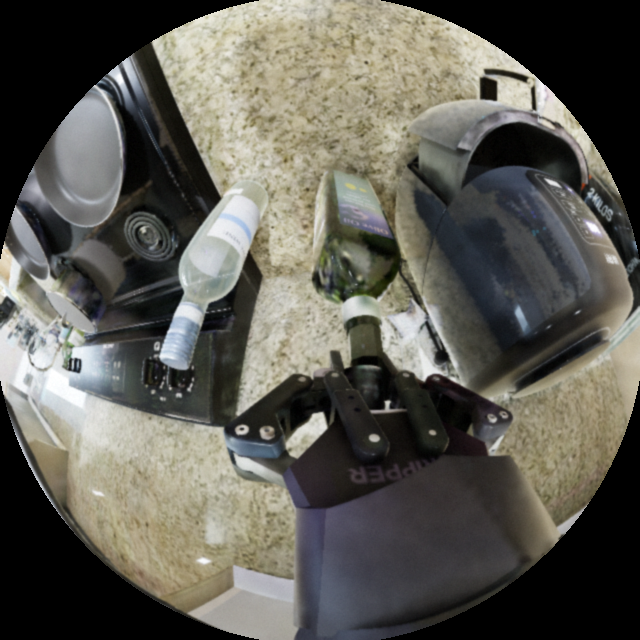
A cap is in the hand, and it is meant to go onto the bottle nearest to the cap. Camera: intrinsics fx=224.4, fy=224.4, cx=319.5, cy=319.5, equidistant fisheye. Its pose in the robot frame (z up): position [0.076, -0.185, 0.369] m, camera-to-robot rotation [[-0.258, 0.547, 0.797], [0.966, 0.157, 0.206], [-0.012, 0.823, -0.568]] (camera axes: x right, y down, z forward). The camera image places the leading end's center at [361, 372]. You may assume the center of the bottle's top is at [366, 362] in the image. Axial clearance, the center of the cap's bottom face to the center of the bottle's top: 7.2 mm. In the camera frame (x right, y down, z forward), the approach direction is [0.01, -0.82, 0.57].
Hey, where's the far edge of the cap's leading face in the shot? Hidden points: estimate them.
[361, 378]
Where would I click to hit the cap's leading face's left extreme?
[339, 374]
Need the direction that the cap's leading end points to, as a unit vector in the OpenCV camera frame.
[0.02, -0.85, 0.52]
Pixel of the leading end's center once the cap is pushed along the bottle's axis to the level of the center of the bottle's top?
[360, 363]
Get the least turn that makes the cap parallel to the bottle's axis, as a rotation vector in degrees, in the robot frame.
[1, -3, 0]
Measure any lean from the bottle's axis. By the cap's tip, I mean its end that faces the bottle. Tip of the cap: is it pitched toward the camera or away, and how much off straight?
Toward, 3°
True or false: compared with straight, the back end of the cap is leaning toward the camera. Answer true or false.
false
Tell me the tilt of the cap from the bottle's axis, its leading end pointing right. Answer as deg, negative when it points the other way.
1
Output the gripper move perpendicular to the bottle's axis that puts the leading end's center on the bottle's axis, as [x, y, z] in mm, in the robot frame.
[-1.9, 4.3, 0.0]
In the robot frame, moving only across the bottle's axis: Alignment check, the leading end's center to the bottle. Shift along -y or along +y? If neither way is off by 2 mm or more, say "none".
+y
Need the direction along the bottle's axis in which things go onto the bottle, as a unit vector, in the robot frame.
[0.00, 0.00, -1.00]
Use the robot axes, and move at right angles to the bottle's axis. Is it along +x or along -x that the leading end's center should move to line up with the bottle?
-x
